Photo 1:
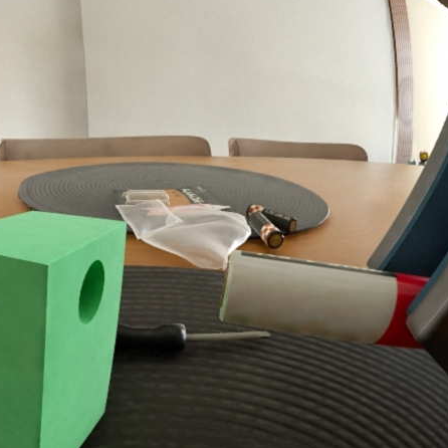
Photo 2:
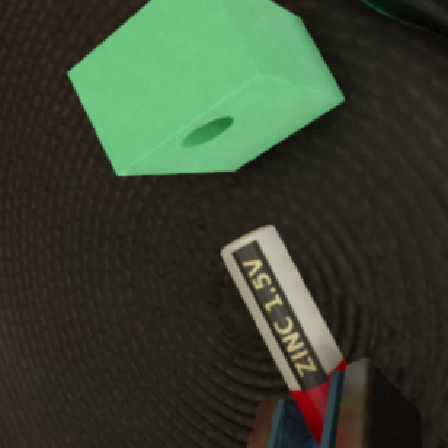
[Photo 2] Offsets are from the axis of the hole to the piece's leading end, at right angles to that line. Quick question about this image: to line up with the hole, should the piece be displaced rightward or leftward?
It should be displaced rightward.
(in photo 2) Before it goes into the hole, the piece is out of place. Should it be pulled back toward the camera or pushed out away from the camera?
Pushed out
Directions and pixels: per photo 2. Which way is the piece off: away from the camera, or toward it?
toward
